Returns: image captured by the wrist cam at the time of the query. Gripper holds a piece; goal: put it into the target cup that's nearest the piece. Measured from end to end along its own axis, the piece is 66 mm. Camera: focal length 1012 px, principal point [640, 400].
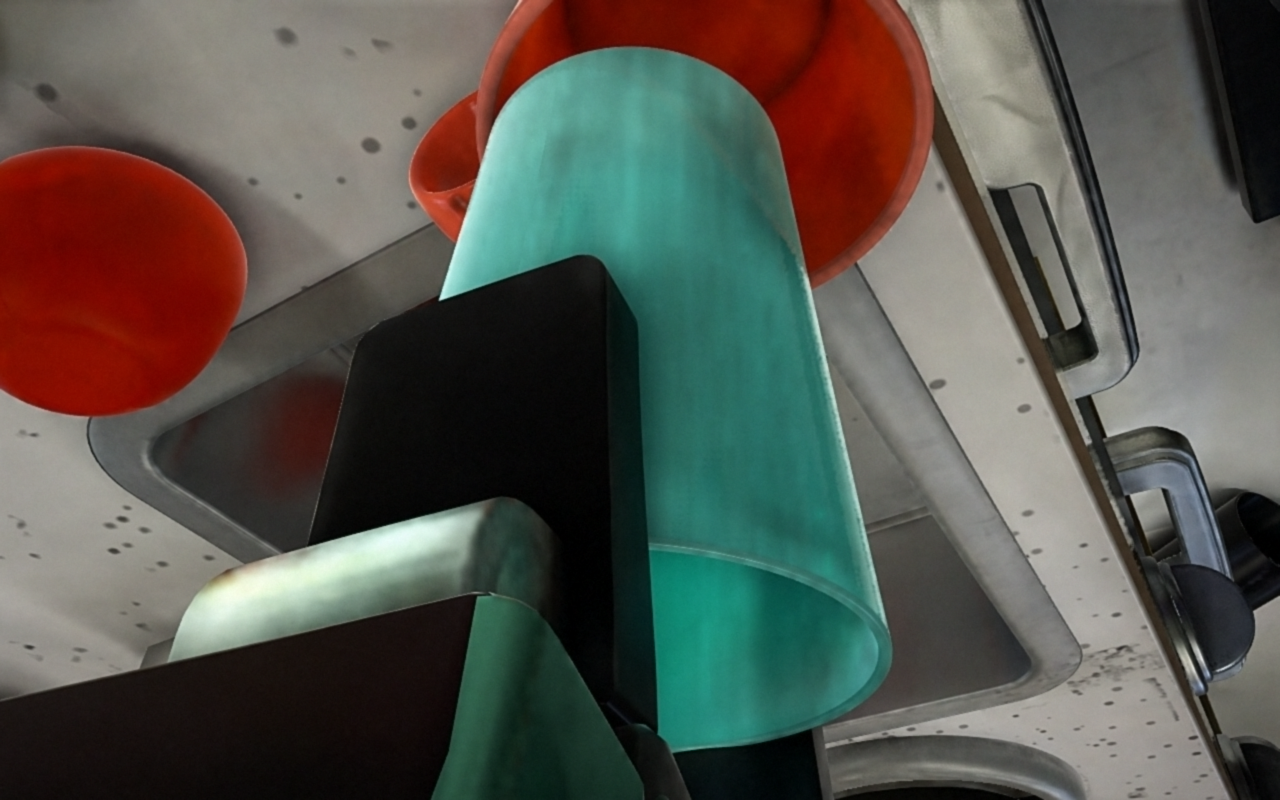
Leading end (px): [634, 169]
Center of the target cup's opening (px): [702, 153]
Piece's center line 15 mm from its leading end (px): [630, 255]
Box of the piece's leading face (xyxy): [487, 41, 781, 270]
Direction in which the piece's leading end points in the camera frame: [0.02, -0.81, 0.59]
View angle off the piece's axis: 41.2°
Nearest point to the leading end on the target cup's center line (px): [703, 170]
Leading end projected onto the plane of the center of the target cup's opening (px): [634, 151]

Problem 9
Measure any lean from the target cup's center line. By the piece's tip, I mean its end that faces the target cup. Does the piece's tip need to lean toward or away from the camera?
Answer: It needs to lean away from the camera.

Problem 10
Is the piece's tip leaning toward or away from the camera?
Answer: It's leaning toward the camera.

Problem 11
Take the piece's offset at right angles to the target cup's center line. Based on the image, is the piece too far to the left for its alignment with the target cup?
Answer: Yes

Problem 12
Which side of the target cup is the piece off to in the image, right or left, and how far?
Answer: Left, 9 mm

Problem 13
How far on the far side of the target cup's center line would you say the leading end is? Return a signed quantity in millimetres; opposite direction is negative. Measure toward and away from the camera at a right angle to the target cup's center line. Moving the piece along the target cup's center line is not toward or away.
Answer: 0
